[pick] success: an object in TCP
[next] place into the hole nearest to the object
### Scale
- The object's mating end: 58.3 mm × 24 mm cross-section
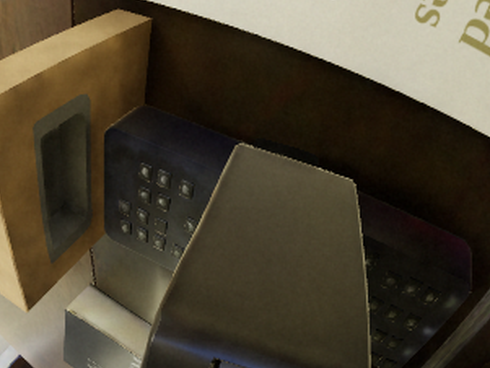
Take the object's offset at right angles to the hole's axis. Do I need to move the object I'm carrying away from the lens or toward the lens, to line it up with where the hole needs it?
I need to move it toward the lens.
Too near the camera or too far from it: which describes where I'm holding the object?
Too far from it.
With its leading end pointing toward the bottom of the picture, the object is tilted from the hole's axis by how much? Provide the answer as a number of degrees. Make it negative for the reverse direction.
1
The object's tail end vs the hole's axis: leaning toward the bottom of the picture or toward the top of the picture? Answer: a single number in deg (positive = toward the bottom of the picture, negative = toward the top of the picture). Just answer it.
-1
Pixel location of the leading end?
[118, 171]
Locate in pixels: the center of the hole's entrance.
[66, 184]
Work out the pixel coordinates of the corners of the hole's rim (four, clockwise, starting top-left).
[38, 138], [85, 107], [88, 218], [52, 251]
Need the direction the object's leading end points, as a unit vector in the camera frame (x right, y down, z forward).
[-0.88, -0.40, 0.27]
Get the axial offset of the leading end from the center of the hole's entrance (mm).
14
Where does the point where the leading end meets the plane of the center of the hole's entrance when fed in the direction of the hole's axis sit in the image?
[92, 158]
